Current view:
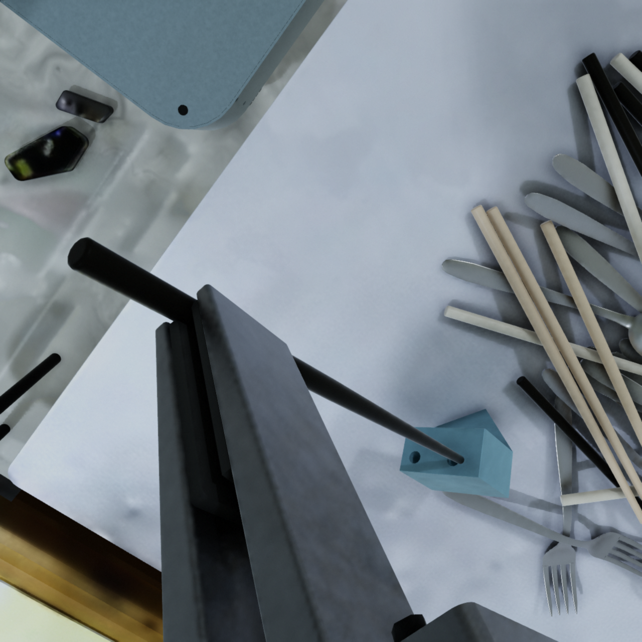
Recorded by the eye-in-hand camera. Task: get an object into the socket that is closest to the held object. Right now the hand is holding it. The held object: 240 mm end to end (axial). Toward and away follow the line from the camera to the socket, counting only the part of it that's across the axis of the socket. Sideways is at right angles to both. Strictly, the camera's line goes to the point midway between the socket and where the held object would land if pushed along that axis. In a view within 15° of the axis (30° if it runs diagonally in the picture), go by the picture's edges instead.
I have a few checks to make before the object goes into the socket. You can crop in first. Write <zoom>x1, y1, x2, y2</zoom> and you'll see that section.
<zoom>410, 400, 510, 500</zoom>
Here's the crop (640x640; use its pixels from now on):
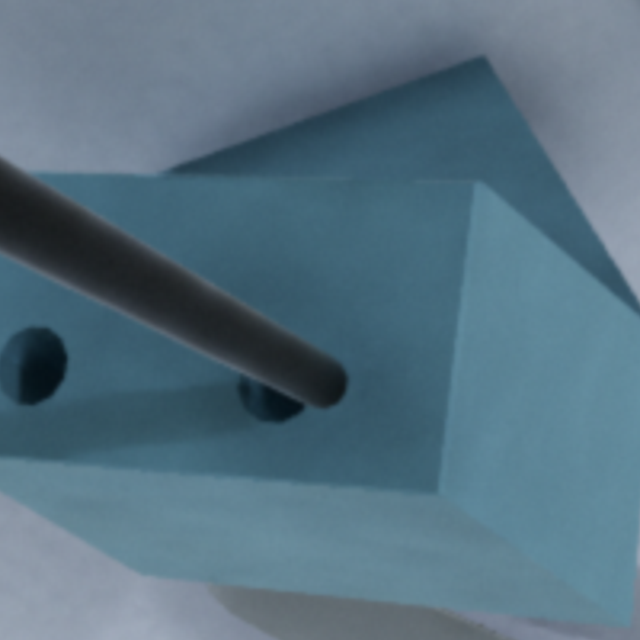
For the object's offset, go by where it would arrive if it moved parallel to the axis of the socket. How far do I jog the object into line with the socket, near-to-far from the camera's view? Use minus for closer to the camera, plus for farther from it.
+5.7 mm
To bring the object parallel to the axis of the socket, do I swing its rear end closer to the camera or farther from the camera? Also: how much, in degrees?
farther, 11°
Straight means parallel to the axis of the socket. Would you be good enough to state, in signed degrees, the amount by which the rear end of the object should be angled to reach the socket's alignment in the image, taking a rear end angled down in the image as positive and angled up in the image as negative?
-3°
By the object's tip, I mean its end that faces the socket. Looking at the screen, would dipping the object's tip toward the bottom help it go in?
Yes
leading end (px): (324, 383)
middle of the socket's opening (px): (276, 381)
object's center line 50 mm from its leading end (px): (109, 266)
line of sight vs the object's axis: 20°
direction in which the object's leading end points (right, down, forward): [0.51, 0.37, 0.77]
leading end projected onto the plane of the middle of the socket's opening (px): (340, 394)
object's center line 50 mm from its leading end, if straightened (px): (28, 171)
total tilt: 12°
